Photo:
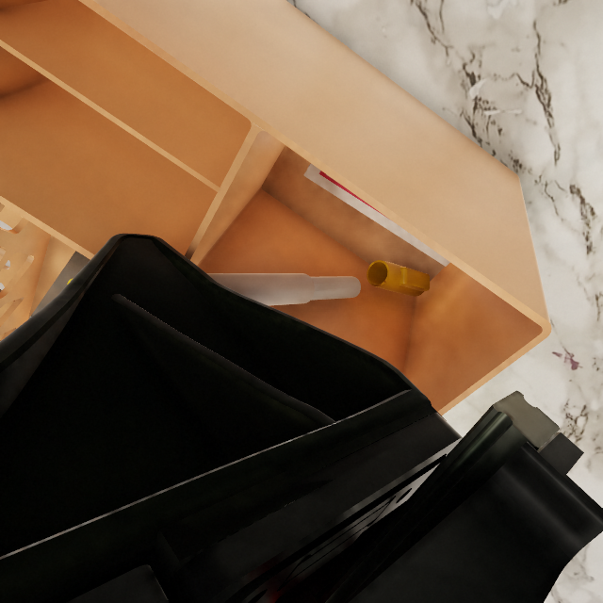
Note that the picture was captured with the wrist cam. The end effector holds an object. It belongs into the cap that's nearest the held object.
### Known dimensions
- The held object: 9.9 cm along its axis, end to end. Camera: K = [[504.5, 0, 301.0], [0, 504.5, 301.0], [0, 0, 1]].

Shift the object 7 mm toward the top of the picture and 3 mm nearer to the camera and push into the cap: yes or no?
No. Swing the object's tail end 9 degrees toward the top of the picture, pivoting on its leading end. Then make that move, and slide it straight in.

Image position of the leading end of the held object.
(352, 287)

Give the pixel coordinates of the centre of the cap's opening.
(377, 273)

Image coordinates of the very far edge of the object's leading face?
(343, 284)

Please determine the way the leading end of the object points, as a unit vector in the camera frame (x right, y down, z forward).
[0.68, -0.04, 0.74]

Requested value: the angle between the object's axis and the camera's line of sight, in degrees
37 degrees

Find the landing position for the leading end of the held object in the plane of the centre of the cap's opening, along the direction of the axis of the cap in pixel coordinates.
(365, 290)

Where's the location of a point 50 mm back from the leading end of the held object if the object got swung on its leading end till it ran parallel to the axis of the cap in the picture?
(249, 263)

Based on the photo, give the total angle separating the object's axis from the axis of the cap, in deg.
9 degrees
